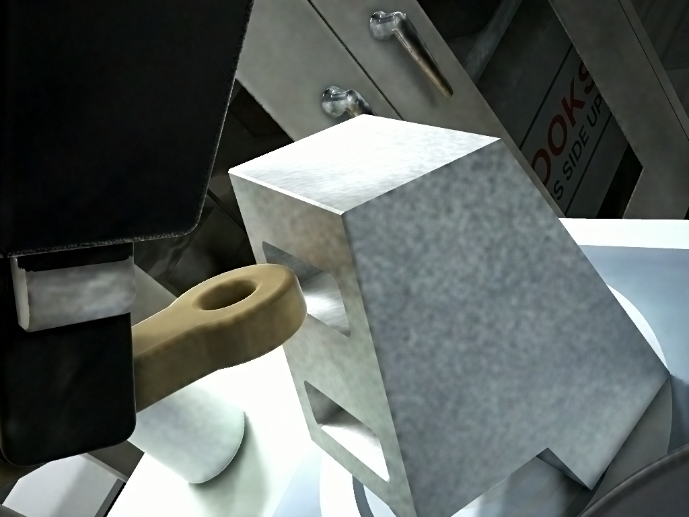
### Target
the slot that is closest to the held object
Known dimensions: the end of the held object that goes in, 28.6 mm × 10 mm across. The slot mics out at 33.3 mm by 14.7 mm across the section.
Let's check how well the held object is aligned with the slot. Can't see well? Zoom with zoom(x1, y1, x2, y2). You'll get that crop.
zoom(100, 130, 440, 470)
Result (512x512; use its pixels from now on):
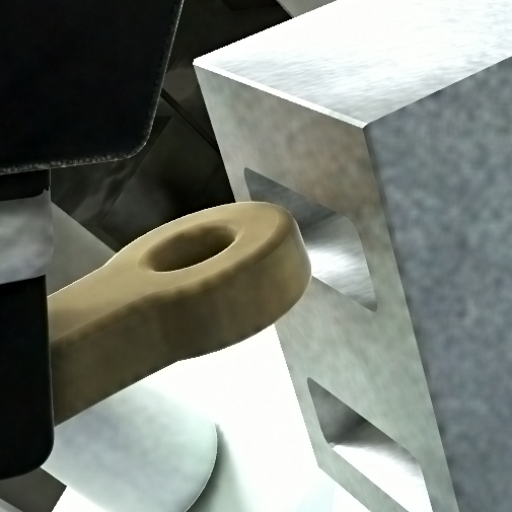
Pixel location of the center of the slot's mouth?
[306, 235]
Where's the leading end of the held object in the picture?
[291, 231]
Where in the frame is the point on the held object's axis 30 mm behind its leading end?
[100, 332]
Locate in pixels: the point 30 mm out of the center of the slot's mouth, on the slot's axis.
[118, 330]
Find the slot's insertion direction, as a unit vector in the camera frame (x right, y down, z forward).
[0.81, -0.41, 0.42]
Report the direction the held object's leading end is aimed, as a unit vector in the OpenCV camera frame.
[0.80, -0.43, 0.42]
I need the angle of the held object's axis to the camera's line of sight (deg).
70 degrees
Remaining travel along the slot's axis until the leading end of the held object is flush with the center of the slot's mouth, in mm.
2.7 mm
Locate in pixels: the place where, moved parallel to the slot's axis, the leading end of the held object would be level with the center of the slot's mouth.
[307, 223]
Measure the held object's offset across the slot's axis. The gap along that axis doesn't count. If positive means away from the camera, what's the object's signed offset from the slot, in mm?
-2.7 mm
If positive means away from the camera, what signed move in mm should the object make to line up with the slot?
+2.7 mm
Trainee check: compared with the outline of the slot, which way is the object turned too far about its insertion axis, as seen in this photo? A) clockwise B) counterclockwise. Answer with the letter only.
B
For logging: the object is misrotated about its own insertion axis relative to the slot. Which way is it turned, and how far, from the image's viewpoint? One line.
counterclockwise 5 degrees
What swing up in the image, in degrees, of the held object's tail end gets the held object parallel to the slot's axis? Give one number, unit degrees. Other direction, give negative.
+1
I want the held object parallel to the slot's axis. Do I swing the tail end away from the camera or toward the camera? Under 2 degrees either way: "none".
none
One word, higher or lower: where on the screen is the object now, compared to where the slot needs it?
higher
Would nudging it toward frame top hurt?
Yes
